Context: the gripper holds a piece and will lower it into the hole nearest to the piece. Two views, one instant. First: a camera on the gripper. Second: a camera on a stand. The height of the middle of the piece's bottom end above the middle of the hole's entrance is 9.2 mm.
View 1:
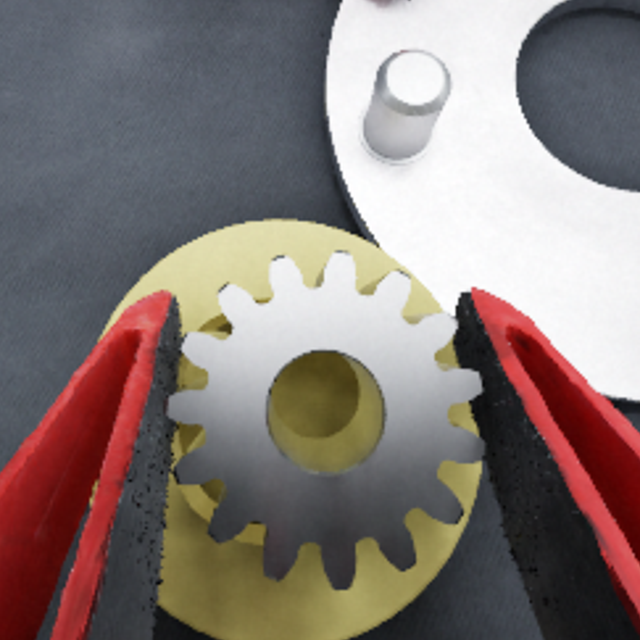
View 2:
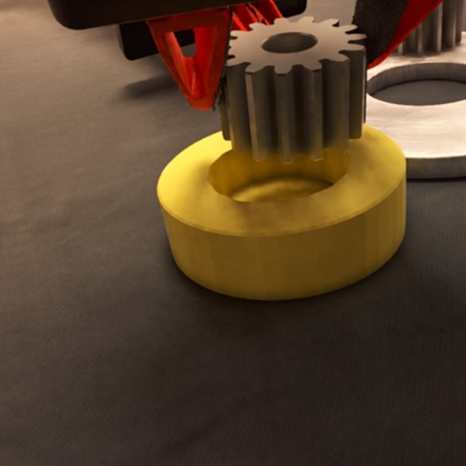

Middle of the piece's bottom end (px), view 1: [315, 391]
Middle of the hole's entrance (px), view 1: [277, 415]
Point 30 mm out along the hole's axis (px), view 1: [269, 426]
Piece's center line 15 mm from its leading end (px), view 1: [320, 401]
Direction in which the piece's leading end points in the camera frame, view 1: [0.02, 0.21, 0.98]
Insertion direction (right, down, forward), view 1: [0.05, 0.29, 0.96]
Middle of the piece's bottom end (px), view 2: [293, 127]
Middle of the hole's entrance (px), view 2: [277, 165]
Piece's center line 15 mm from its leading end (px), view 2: [290, 79]
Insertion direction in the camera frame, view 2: [0.15, 0.83, 0.54]
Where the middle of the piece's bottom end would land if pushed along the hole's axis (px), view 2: [295, 154]
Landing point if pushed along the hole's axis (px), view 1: [314, 390]
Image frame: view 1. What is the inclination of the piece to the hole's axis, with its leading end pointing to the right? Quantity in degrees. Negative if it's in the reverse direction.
-2
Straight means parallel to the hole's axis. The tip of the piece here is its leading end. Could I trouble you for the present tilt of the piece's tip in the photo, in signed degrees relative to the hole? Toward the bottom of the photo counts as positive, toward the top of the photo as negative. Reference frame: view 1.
-5°
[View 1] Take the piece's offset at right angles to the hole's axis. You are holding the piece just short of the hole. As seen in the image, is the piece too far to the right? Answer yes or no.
Yes
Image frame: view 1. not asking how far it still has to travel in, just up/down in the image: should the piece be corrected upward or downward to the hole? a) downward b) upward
a
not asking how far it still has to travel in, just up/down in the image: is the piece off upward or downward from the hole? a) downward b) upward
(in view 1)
b
